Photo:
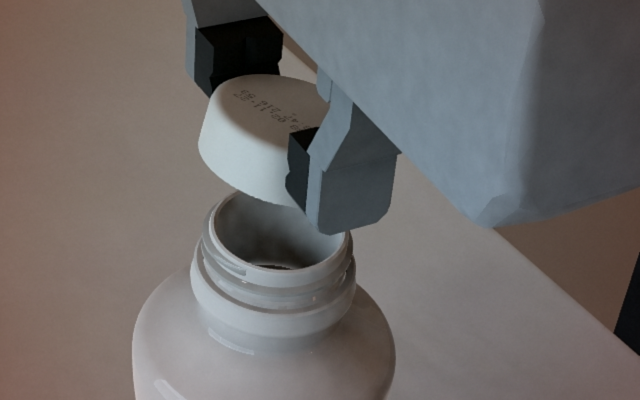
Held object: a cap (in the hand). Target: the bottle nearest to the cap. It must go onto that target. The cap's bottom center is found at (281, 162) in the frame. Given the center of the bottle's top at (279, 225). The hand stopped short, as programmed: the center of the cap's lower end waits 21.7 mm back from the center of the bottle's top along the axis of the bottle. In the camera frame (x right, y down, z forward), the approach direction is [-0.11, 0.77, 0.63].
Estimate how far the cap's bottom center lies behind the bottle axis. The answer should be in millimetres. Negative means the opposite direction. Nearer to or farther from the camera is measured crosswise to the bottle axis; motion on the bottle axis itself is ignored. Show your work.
Bottom at (281, 162), bottle at (279, 225)
Gap along the axis ≈ 21.7 mm
Pushed straight on, it lands at (273, 235)
Its miss has a component of 10.1 px toward the viewer
Scale that way ≈ 2.77 px/mm
Offset = 10.1 / 2.77 = 3.6 mm
=> -3.6
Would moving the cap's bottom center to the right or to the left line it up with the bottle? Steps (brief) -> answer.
Bottom at (281, 162), bottle at (279, 225)
Gap along the axis ≈ 21.7 mm
Pushed straight on, it lands at (273, 235)
Its miss has a component of 5.3 px to the left
Scale that way ≈ 4.25 px/mm
Offset = 5.3 / 4.25 = 1.2 mm
=> Right
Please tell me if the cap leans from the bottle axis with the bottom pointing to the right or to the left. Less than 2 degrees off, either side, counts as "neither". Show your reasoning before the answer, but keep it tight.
Bottom at (281, 162)
10 mm back along its center line: (292, 124)
If it were straight, that would be at (285, 127)
The difference has a component of 6.6 px to the right
At about 4.51 px/mm, that's 6.6 / 4.51 = 1.5 mm
Its top leans asin(1.5 / 10) = 9° that way, so its bottom points to the left
=> Left
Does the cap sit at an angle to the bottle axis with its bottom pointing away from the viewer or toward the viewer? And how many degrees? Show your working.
If it were straight, the cap would be seen about 52° from end-on
It's seen about 62° from end-on
Its top leans 62 - 52 = 10° away from the viewer, so its bottom points toward the viewer
=> Toward, 10 degrees
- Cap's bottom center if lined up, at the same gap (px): (288, 153)
